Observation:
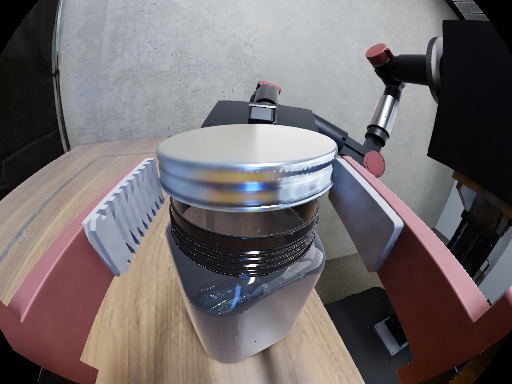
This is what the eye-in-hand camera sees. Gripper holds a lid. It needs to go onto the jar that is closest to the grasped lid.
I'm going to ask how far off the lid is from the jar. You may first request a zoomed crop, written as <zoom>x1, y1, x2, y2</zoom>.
<zoom>110, 50, 410, 350</zoom>
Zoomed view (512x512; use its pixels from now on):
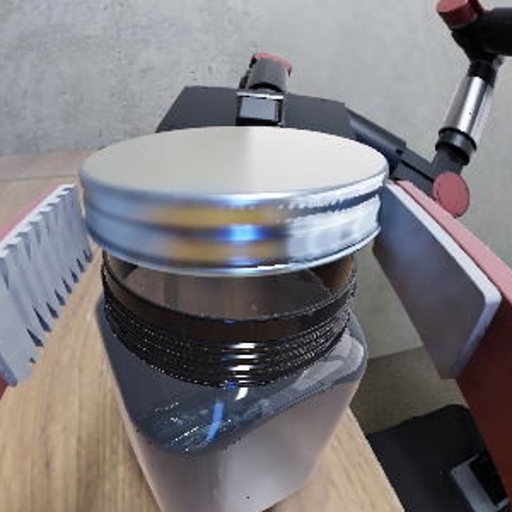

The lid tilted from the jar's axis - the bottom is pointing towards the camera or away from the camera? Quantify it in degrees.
0 deg

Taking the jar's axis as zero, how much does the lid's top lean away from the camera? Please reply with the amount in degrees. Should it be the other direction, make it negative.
0

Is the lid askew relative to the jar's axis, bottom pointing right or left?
Right

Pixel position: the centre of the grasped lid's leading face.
(234, 200)

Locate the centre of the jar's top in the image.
(231, 237)

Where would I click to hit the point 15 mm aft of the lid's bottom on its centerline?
(233, 148)

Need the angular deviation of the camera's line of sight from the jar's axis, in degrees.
63 deg

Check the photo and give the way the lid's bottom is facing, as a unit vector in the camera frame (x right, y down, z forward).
[0.00, 0.89, 0.46]

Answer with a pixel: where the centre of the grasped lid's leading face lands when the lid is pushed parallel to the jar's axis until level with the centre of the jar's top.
(231, 237)

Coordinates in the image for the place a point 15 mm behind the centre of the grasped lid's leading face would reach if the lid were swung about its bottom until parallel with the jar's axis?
(238, 148)

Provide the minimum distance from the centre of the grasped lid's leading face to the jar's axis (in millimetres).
0.3 mm
